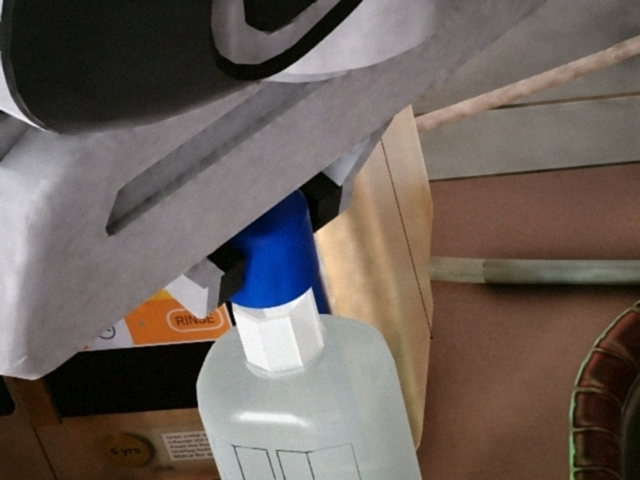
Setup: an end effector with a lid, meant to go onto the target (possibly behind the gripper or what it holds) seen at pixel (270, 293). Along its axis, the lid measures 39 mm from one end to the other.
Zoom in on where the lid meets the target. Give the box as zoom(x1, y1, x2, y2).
zoom(200, 200, 370, 370)
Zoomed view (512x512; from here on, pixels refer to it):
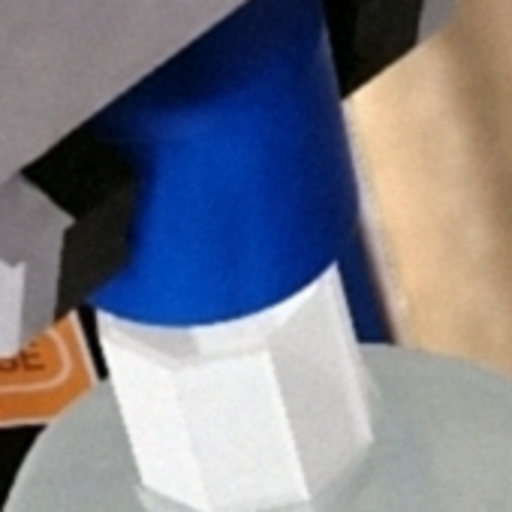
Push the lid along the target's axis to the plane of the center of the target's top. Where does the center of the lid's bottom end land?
(214, 250)
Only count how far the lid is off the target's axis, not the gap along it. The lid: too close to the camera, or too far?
Too far
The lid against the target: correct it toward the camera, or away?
toward the camera
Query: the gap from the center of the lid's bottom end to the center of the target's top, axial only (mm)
3.3 mm
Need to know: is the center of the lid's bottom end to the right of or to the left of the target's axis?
Right
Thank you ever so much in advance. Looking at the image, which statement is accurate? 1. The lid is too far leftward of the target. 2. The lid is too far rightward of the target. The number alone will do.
2
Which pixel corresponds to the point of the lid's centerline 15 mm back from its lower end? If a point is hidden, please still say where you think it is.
(179, 102)
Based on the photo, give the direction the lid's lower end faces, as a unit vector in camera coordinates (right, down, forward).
[0.15, 0.75, 0.64]
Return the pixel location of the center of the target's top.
(213, 280)
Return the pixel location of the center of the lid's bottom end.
(206, 225)
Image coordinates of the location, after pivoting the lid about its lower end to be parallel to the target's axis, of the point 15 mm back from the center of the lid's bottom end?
(172, 104)
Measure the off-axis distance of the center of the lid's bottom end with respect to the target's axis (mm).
4.1 mm
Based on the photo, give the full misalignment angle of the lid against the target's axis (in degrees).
2 deg
